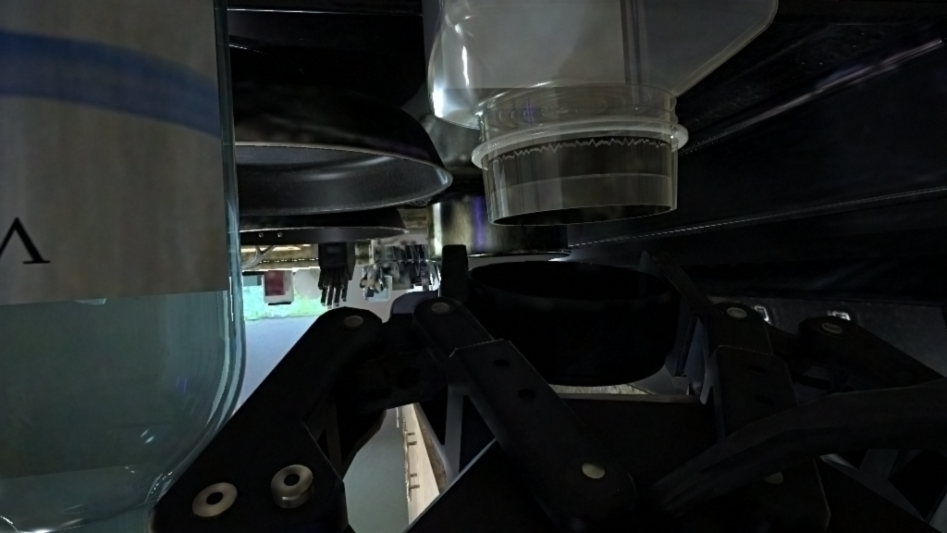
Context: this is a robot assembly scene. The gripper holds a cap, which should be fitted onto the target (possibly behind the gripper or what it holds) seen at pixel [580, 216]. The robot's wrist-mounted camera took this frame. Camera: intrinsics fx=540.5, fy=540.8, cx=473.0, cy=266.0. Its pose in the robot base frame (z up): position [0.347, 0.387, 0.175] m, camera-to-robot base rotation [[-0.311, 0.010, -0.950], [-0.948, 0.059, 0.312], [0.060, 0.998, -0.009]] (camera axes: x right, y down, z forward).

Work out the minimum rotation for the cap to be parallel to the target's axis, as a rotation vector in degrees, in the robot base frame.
[8, 9, 0]

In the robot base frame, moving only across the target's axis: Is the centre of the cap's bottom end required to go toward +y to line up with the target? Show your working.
Move to the right ≈ 4.7 mm, along [-0.13, -0.99, 0.00]
Move further from the camera ≈ -2.0 mm, along [-0.99, 0.13, 0.00]
y: 4.7 × -0.99 + -2.0 × 0.13 = -4.9 mm
Answer: No

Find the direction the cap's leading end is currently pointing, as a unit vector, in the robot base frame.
[0.15, -0.14, -0.98]

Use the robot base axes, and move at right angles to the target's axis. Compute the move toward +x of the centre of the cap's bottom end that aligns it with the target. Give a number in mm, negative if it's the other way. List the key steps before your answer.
Move to the right ≈ 4.7 mm, along [-0.13, -0.99, 0.00]
Move further from the camera ≈ -2.0 mm, along [-0.99, 0.13, 0.00]
x: 4.7 × -0.13 + -2.0 × -0.99 = 1.4 mm
Answer: 1.4

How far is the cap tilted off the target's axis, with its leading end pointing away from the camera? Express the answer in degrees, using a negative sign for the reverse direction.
-10

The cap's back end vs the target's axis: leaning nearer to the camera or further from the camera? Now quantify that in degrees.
10° further

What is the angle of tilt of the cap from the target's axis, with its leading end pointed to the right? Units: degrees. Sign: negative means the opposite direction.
7

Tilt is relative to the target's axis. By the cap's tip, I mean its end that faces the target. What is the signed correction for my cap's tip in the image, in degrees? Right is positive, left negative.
-7°

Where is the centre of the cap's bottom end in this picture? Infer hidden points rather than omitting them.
(565, 277)

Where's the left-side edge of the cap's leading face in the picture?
(466, 271)

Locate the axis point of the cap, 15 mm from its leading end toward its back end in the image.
(562, 330)

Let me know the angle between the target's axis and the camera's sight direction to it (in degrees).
85

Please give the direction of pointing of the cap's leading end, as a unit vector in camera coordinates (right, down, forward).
[0.03, -0.98, -0.18]

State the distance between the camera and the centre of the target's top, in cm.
14.7 cm

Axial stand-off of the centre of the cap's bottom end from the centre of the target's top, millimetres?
16.0 mm

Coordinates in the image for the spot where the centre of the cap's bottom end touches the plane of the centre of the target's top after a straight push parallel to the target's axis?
(562, 218)
